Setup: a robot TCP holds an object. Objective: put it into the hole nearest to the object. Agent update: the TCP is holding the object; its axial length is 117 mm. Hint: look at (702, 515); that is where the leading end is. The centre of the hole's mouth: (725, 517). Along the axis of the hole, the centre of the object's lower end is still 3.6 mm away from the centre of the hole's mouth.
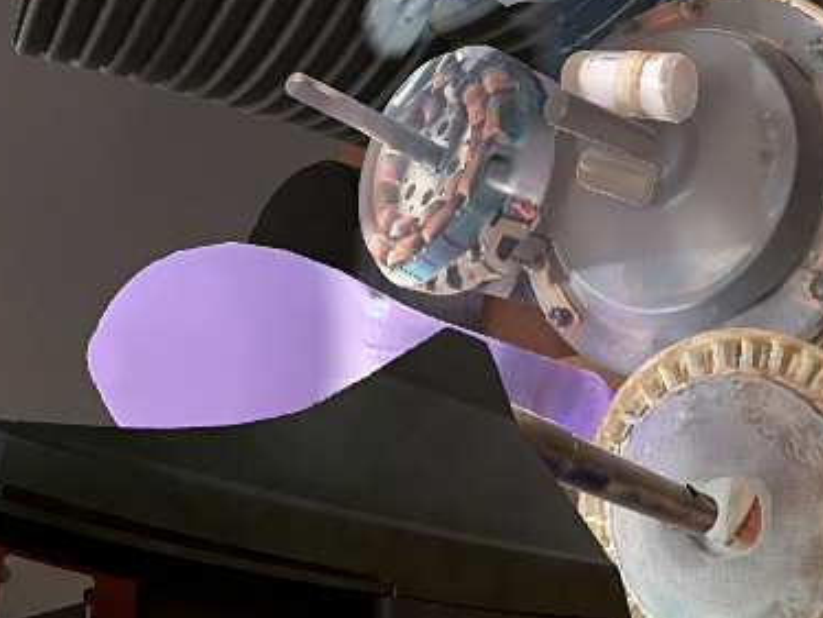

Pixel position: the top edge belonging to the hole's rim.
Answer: (717, 477)
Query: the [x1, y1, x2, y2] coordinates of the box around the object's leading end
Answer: [685, 494, 719, 535]
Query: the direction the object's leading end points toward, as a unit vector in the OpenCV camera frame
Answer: [0.77, 0.36, 0.53]
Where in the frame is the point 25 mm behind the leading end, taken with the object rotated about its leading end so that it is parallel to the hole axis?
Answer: (664, 521)
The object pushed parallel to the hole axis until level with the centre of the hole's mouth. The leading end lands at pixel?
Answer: (707, 514)
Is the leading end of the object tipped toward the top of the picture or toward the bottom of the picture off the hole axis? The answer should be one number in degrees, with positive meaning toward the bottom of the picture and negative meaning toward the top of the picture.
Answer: +19
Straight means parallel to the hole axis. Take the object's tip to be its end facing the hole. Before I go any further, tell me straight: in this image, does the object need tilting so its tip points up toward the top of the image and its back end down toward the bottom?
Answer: Yes
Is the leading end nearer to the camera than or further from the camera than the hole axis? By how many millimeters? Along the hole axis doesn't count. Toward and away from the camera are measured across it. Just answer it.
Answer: 6.7 mm further
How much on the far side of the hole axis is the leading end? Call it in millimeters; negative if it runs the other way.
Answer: +6.7
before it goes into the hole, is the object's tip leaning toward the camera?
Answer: yes
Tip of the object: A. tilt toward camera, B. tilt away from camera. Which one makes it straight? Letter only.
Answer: B
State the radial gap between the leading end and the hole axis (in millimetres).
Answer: 7.0
